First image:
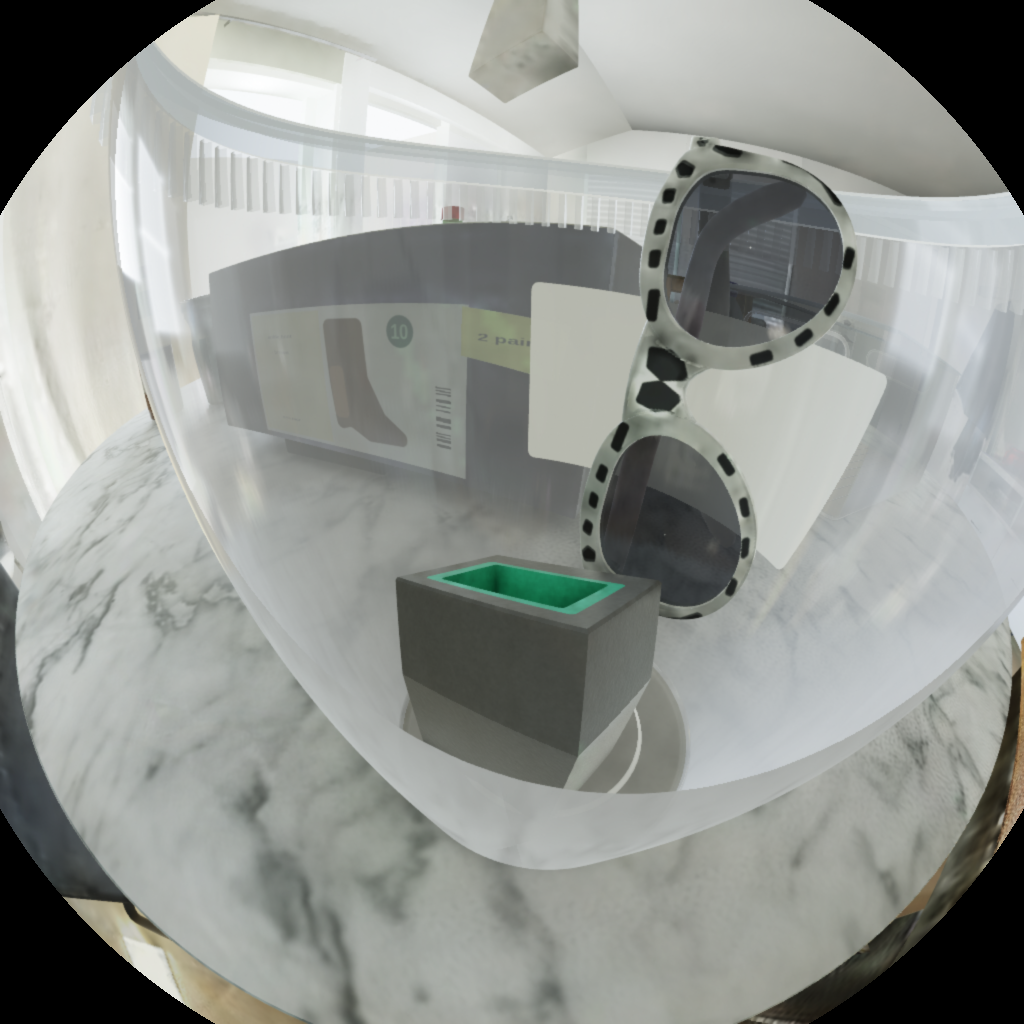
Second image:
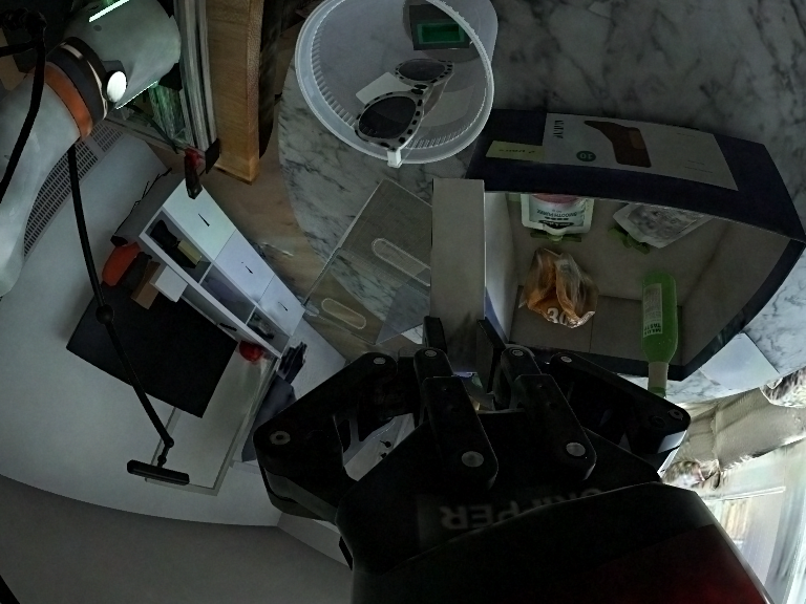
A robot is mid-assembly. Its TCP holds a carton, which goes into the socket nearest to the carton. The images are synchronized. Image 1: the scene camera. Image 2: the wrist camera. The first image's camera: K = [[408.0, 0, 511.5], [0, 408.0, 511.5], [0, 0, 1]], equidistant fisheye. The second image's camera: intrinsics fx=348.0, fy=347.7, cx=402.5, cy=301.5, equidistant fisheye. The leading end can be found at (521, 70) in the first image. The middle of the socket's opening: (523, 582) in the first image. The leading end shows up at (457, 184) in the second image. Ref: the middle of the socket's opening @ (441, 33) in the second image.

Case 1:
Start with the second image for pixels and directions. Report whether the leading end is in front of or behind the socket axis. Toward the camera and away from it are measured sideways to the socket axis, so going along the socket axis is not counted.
in front
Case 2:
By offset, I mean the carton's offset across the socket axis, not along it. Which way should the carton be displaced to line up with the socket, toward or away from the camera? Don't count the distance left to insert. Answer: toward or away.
away
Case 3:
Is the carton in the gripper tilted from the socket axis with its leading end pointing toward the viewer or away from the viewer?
toward
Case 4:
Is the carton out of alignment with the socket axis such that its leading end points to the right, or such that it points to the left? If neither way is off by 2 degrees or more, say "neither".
right
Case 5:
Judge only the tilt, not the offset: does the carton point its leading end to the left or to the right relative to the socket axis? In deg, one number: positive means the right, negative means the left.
+3
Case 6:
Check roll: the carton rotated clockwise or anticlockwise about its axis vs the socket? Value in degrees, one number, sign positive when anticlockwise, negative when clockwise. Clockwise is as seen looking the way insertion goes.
-3
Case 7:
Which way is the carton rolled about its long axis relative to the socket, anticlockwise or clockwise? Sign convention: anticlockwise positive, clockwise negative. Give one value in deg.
-3
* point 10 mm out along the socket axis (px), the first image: (523, 528)
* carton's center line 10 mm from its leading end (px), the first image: (524, 54)
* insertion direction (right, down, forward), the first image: [-0.01, 1.00, 0.09]
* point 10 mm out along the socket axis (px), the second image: (442, 41)
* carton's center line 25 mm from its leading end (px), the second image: (457, 229)
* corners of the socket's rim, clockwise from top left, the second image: (420, 25), (460, 24), (460, 40), (422, 42)
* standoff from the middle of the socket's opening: 129.5 mm
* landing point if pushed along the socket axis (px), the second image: (441, 32)
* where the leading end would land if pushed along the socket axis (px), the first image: (521, 583)
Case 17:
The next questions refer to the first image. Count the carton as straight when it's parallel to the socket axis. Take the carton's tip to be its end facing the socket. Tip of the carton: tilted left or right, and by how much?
Left by 5°
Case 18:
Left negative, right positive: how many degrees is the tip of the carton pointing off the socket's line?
-5°
